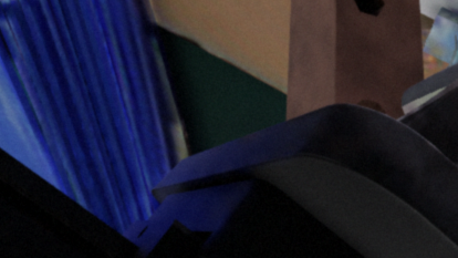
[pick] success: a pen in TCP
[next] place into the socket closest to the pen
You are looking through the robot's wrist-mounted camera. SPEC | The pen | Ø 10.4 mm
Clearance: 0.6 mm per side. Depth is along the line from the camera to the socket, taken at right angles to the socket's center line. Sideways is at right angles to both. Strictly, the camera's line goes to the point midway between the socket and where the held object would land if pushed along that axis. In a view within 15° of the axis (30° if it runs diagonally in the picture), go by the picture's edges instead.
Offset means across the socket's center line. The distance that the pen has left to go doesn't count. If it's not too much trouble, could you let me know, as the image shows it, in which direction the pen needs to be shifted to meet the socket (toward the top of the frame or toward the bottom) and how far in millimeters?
Toward the top of the frame, 2.4 mm

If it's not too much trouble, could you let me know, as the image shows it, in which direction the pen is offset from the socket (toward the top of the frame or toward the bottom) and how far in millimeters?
Toward the bottom of the frame, 2.4 mm
